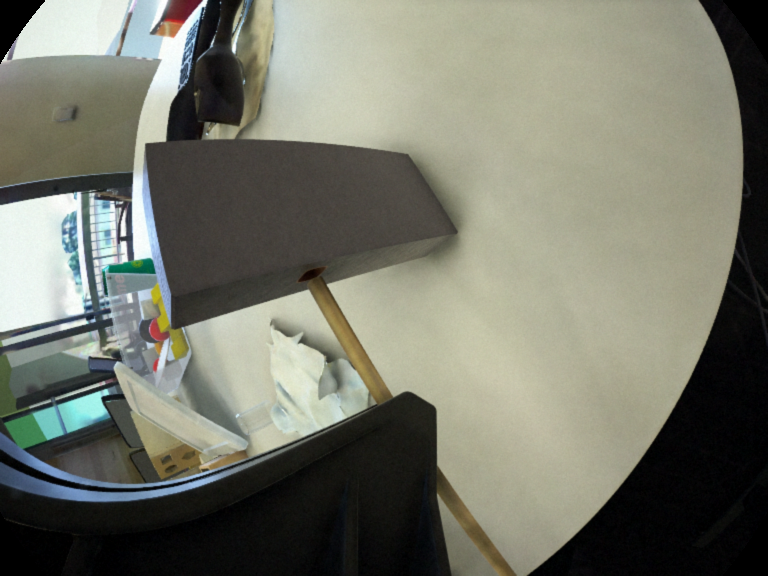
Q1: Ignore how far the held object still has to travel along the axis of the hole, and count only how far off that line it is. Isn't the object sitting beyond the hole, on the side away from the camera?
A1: Yes

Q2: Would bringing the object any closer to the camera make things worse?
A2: No

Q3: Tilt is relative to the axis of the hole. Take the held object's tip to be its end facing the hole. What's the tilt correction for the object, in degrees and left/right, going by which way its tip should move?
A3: 4° right
